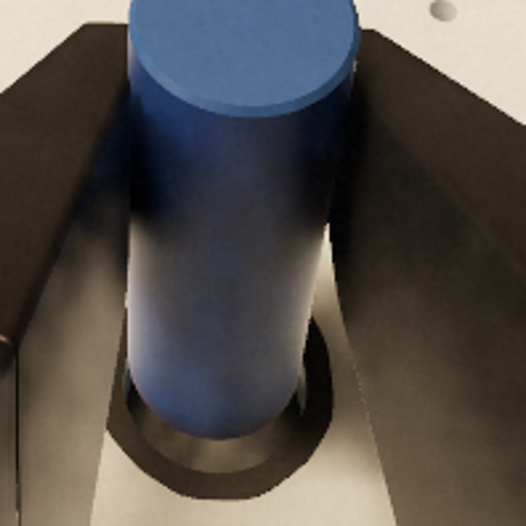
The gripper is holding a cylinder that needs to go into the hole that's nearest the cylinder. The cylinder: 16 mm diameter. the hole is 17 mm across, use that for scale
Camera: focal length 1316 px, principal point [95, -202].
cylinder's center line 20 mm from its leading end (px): [223, 240]
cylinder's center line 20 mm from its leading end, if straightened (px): [217, 240]
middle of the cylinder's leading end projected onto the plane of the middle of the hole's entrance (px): [213, 360]

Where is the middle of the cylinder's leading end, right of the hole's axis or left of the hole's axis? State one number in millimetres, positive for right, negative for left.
0

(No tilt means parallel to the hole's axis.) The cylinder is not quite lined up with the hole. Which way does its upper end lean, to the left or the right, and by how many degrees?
To the right, 2°

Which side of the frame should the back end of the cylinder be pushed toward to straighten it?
Left
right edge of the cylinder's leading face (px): [299, 362]

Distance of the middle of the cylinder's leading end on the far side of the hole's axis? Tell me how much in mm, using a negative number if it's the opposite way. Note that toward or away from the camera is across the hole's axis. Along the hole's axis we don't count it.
+2

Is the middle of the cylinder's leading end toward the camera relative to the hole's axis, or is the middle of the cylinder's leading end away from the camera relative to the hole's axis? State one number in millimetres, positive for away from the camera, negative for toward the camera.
+2
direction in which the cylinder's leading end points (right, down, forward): [0.02, 0.76, 0.66]
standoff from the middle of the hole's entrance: 1 mm
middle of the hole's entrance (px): [214, 377]
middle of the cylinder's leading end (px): [213, 354]
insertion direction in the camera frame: [0.04, 0.76, 0.65]
